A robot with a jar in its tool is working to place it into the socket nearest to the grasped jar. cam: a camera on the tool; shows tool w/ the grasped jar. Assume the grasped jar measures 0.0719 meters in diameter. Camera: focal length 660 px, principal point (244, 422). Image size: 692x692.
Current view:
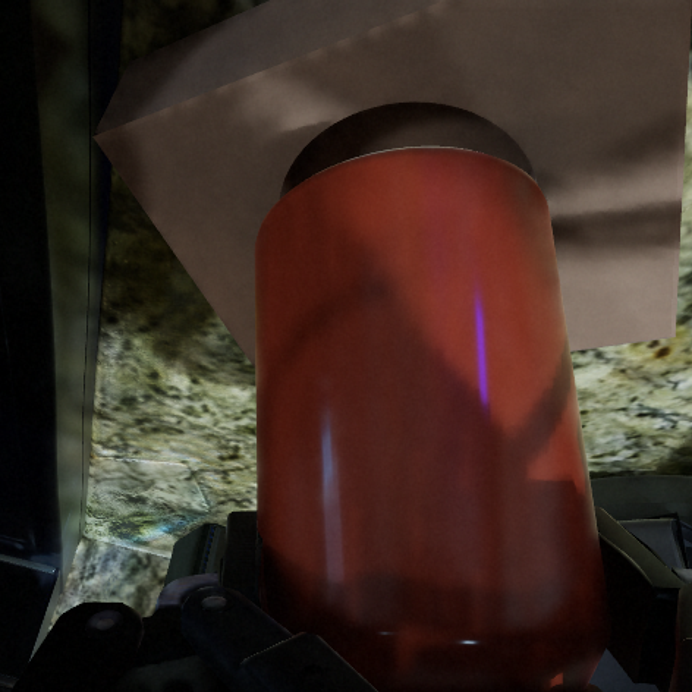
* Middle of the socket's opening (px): (402, 220)
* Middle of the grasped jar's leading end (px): (394, 232)
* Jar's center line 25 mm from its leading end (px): (401, 321)
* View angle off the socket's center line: 39.8 deg
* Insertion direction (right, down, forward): [0.18, -0.83, 0.53]
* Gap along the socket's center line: 26 mm
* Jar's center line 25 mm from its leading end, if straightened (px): (388, 303)
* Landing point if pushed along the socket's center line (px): (399, 169)

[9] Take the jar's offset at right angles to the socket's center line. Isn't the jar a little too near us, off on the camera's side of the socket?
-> Yes

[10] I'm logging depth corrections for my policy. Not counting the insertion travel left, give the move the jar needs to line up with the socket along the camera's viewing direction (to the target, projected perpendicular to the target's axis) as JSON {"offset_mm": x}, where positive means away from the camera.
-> {"offset_mm": 18}

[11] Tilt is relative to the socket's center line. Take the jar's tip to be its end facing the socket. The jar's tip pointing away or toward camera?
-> toward

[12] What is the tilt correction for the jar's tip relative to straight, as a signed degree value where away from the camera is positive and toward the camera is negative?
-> +17.8°

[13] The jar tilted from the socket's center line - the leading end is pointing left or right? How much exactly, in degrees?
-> 7.8 deg left

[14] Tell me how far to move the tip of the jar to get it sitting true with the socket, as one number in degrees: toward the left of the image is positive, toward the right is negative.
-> -7.8°
